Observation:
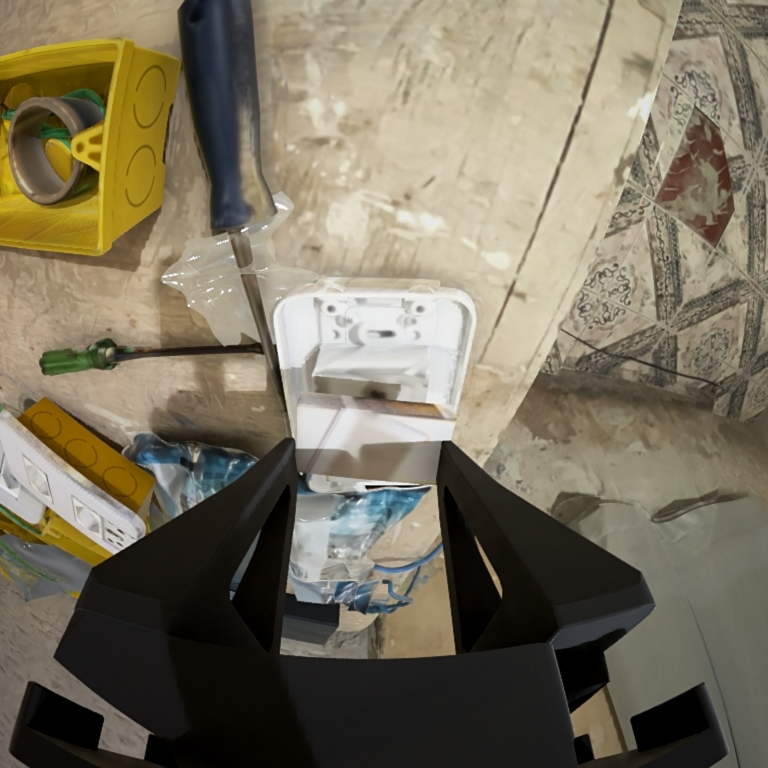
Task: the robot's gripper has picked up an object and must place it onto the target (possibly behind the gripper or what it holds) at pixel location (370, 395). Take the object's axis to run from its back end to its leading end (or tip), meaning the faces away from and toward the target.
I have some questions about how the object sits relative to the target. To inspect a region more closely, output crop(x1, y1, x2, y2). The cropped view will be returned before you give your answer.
crop(230, 250, 520, 540)
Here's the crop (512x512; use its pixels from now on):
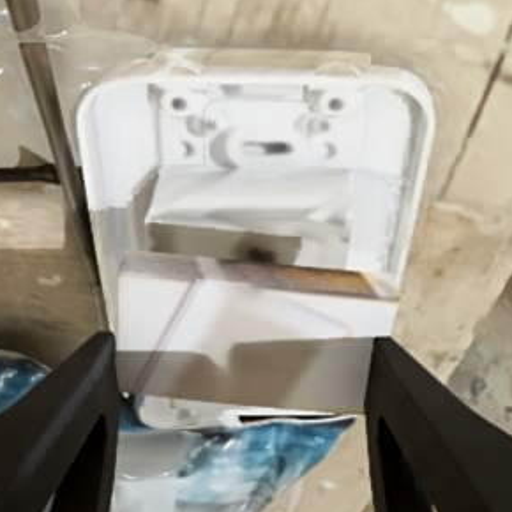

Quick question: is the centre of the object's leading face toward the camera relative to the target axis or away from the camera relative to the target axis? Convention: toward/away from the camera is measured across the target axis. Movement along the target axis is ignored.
toward

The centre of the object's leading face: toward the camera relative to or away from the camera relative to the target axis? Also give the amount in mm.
toward, 12.1 mm

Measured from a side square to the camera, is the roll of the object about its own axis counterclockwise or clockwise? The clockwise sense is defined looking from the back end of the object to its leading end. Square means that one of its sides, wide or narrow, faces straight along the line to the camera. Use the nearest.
clockwise

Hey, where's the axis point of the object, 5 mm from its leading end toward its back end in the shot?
(250, 345)

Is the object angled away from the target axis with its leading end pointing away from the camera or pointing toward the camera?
away

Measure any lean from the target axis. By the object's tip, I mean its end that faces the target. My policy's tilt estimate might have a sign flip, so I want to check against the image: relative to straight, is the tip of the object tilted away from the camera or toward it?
The tip is tilted away from the camera.

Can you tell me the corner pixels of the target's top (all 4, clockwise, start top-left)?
(142, 214), (355, 218), (343, 295), (150, 291)

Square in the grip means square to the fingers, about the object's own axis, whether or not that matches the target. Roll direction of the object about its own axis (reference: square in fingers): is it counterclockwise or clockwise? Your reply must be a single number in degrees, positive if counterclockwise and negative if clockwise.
-6

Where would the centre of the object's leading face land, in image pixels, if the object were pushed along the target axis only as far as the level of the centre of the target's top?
(250, 214)

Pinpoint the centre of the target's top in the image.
(247, 257)

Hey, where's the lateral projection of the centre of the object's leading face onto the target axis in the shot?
(246, 372)

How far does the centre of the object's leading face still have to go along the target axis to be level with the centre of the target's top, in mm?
33.6 mm

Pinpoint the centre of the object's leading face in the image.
(249, 329)

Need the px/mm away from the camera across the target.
3.3

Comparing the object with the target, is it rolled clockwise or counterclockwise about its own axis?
clockwise

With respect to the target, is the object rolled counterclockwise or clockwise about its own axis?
clockwise

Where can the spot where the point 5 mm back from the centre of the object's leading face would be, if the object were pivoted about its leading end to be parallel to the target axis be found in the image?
(249, 350)
